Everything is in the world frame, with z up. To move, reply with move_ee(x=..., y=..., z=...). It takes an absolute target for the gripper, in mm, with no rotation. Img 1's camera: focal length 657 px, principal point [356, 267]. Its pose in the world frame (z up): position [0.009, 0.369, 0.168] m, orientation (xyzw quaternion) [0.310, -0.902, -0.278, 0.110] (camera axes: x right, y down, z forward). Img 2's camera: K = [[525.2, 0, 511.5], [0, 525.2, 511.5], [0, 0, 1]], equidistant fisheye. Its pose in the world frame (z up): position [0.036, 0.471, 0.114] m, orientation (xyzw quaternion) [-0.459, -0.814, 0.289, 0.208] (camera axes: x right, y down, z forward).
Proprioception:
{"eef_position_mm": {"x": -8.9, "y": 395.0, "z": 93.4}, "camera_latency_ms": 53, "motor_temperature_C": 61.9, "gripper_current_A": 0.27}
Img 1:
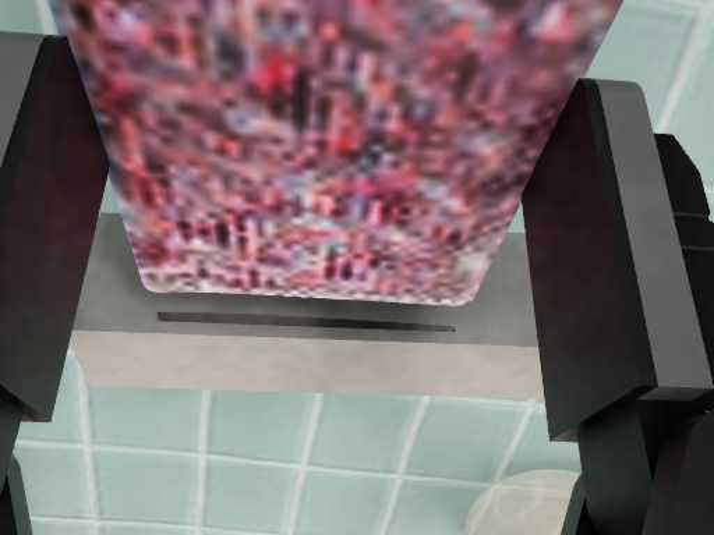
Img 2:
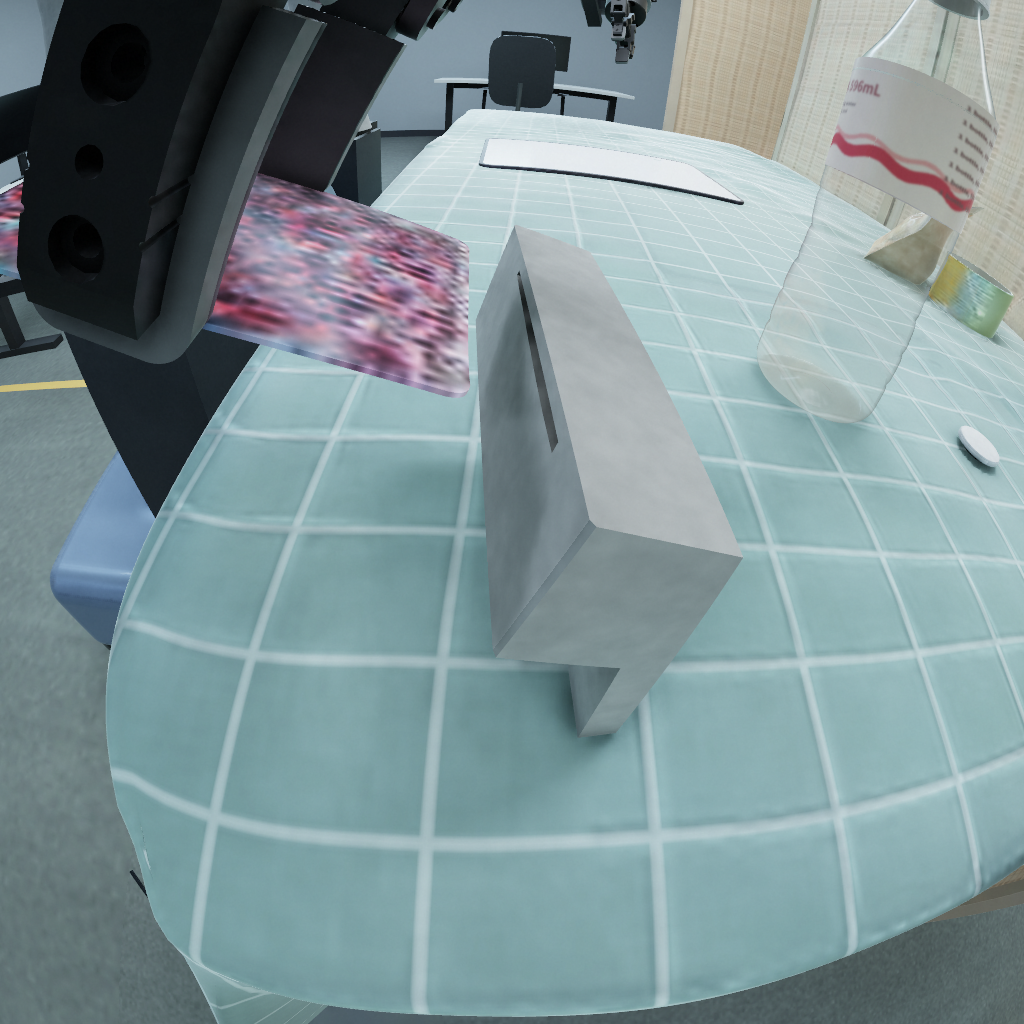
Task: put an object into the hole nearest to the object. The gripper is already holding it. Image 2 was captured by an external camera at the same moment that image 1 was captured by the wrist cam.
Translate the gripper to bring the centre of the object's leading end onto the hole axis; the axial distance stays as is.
move_ee(x=-8.2, y=394.5, z=90.7)
